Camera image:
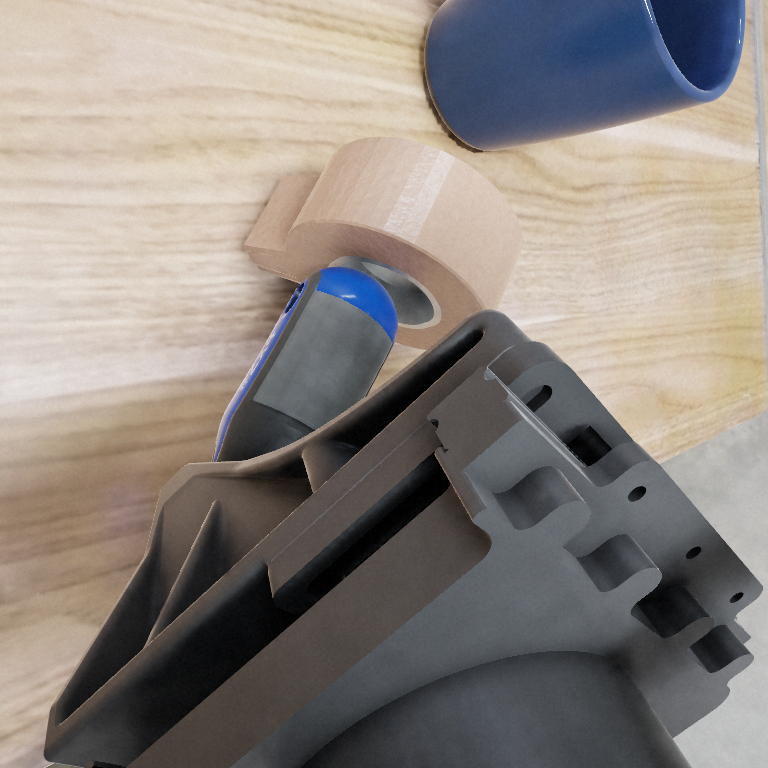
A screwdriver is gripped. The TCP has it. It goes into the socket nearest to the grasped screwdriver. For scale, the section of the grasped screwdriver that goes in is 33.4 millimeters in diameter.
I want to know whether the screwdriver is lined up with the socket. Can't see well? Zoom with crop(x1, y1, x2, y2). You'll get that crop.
crop(210, 120, 560, 470)
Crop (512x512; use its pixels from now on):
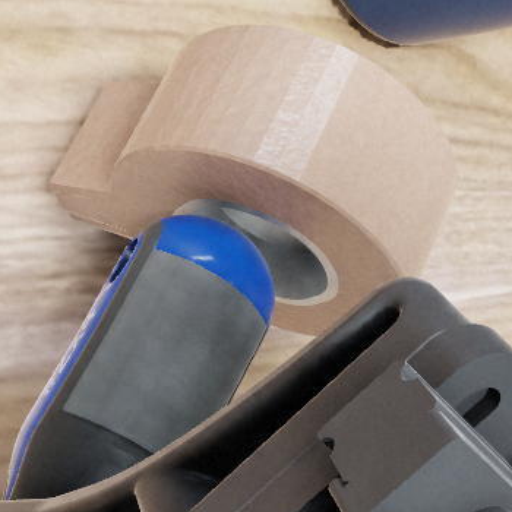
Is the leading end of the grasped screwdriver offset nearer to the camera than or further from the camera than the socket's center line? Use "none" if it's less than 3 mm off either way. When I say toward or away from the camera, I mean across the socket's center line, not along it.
nearer
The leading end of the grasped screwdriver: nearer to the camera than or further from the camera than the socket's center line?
nearer
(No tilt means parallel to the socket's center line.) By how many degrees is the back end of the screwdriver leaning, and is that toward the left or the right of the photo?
2°, toward the left.
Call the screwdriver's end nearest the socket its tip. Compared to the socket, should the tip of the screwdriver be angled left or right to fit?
Left.
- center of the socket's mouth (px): (254, 255)
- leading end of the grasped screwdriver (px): (225, 236)
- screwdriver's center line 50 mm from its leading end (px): (116, 439)
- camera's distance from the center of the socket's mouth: 20.0 cm
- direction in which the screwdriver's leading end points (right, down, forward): [0.42, -0.85, 0.31]
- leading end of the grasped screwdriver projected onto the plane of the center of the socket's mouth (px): (228, 229)
